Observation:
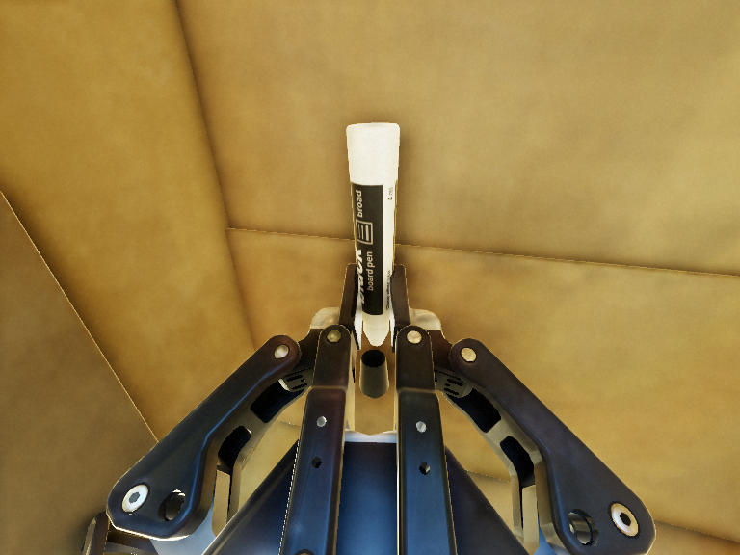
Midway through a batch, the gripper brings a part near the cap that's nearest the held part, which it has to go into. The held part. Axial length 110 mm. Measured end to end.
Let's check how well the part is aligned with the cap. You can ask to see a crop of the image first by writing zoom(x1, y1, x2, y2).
zoom(300, 250, 440, 390)
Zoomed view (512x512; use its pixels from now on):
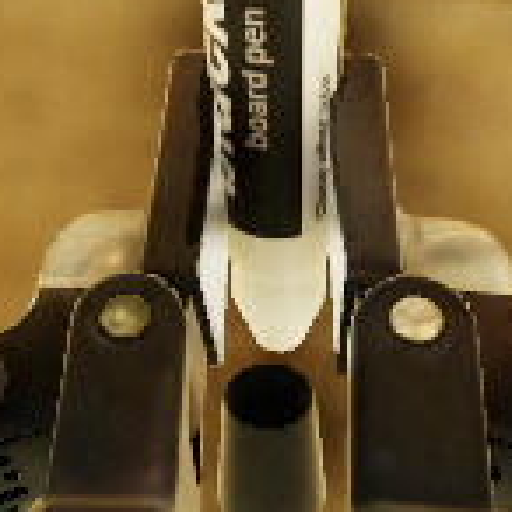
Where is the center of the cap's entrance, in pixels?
(268, 396)
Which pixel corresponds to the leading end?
(279, 331)
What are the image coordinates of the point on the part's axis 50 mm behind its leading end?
(275, 74)
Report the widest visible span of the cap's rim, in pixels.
88 px
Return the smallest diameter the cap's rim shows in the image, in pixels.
64 px
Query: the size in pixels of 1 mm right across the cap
6.0
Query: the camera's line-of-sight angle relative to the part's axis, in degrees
41°
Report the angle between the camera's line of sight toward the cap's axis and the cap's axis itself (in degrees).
46°
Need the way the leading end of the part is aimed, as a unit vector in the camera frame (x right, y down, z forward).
[0.03, 0.82, 0.58]
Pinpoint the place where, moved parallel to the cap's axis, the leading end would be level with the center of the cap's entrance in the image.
(280, 391)
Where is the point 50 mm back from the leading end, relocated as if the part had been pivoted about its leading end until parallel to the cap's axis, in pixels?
(274, 49)
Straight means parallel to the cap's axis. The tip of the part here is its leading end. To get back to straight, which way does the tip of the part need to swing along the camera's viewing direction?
Toward the camera
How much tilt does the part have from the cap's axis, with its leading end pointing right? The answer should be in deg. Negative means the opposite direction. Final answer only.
0
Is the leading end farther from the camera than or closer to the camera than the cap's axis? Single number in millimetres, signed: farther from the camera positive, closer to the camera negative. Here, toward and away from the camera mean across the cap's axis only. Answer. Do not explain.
1.1
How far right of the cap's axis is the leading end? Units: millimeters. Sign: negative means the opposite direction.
2.0
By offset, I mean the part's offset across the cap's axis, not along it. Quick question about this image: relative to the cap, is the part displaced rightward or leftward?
It's displaced rightward.
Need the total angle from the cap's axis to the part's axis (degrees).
8°
